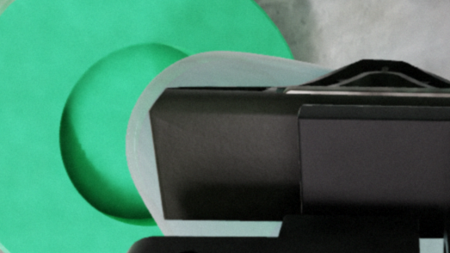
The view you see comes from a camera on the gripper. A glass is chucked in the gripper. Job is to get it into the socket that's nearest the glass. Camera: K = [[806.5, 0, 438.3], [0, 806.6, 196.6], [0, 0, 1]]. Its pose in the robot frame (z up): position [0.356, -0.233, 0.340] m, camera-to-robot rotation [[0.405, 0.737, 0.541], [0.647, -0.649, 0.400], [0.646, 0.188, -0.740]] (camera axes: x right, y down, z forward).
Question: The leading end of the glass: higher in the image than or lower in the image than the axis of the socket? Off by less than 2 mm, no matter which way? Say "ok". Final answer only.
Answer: higher

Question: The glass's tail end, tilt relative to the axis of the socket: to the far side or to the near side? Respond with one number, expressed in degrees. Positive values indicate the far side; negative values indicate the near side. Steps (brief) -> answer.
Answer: If it were straight, the glass would be seen about 26° from end-on
It's seen about 32° from end-on
Its tail end leans 32 - 26 = 6° to the far side, so its leading end points to the near side
Answer: 6

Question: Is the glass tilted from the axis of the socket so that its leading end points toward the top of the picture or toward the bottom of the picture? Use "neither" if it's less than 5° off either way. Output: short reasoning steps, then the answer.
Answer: Leading end at (210, 135)
10 mm back along its center line: (225, 145)
If it were straight, that would be at (224, 140)
The difference has a component of 4.9 px toward the bottom of the picture
At about 3.18 px/mm, that's 4.9 / 3.18 = 1.5 mm
Its tail end leans asin(1.5 / 10) = 9° that way, so its leading end points toward the top of the picture
Answer: up

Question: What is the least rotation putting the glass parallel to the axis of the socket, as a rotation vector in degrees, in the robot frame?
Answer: [-5, -9, 0]

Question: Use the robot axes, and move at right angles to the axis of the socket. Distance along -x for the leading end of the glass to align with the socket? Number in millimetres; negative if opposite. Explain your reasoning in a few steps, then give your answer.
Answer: Move toward the bottom of the picture ≈ 5.4 mm, along [0.56, -0.83, 0.00]
Move to the far side ≈ -8.2 mm, along [0.83, 0.56, 0.00]
x: 5.4 × 0.56 + -8.2 × 0.83 = -3.8 mm
Answer: 3.8

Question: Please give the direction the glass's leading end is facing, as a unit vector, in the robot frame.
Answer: [-0.16, 0.08, -0.98]

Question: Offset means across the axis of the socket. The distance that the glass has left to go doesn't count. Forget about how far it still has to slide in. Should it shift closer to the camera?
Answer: Yes

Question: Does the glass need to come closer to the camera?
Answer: Yes.

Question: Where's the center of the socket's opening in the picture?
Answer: (157, 136)

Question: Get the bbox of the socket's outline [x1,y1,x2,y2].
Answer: [59, 42, 241, 225]

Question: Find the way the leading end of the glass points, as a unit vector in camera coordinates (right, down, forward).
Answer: [-0.65, -0.35, 0.67]

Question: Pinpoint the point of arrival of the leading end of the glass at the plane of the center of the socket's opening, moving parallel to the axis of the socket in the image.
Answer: (184, 128)

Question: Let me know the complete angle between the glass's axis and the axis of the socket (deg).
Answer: 10°
